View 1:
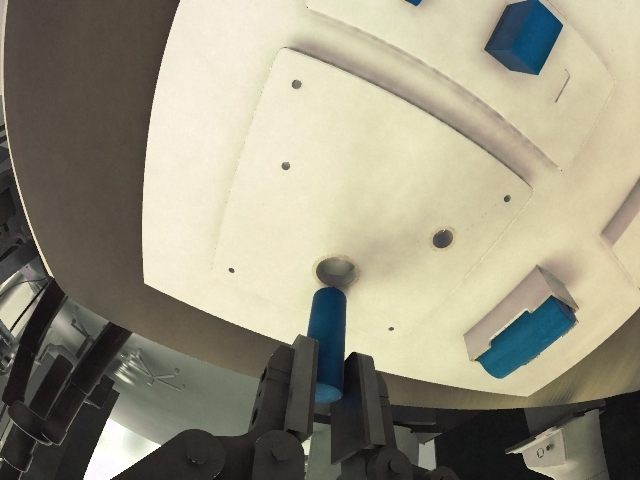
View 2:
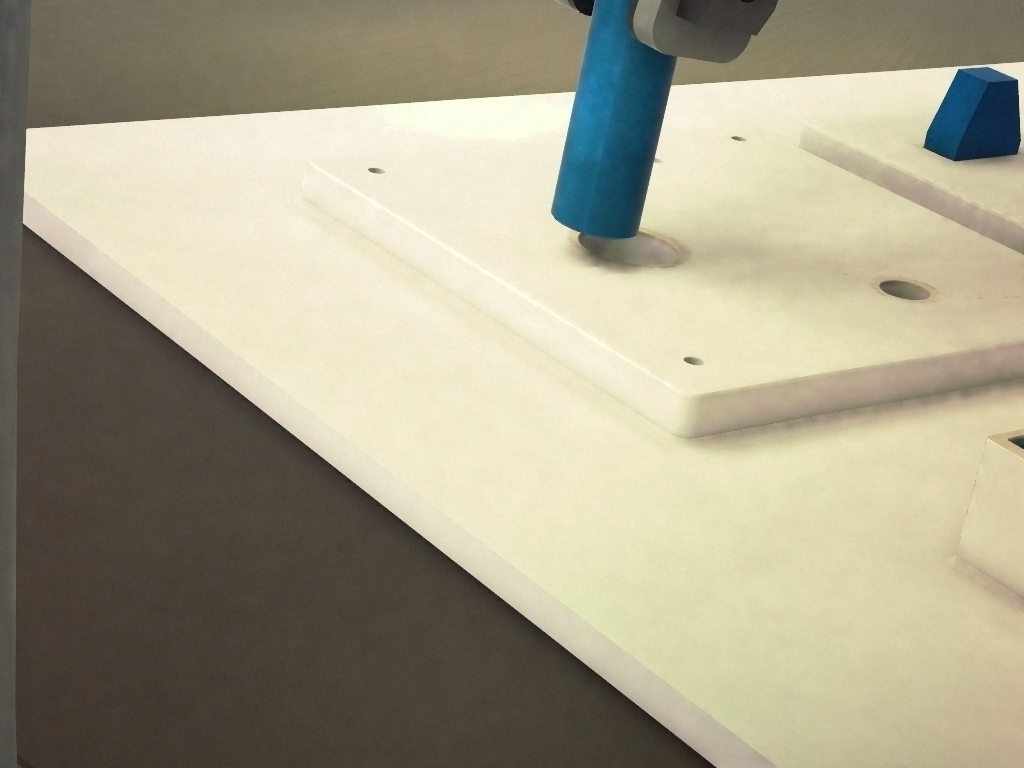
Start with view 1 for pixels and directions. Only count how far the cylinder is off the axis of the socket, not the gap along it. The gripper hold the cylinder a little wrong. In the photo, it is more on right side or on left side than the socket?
Left side
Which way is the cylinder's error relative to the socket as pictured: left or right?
Left
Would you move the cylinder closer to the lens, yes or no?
Yes
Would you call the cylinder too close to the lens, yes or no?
No
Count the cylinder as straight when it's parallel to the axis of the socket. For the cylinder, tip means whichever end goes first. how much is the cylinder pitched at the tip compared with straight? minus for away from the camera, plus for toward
-4.4°
